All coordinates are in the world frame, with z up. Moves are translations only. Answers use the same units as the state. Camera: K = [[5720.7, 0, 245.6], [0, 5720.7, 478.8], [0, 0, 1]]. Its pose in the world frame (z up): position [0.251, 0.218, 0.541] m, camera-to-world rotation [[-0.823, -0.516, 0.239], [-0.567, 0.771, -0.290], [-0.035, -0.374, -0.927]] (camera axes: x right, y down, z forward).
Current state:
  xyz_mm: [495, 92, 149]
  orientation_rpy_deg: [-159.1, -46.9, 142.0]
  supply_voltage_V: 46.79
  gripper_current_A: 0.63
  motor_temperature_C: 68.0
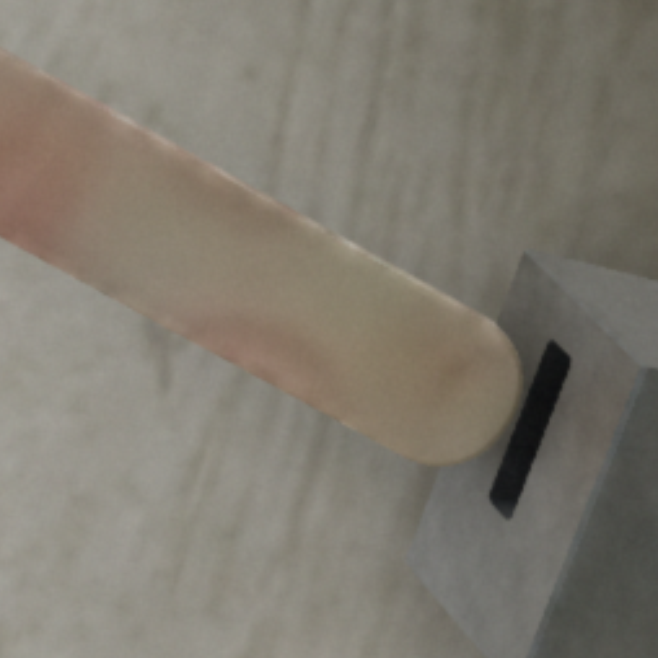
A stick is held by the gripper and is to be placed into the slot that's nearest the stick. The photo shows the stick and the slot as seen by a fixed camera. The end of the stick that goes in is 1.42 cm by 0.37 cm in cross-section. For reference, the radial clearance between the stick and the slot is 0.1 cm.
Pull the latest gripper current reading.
0.63 A

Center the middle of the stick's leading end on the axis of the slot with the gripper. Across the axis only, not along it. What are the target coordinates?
[495, 92, 149]
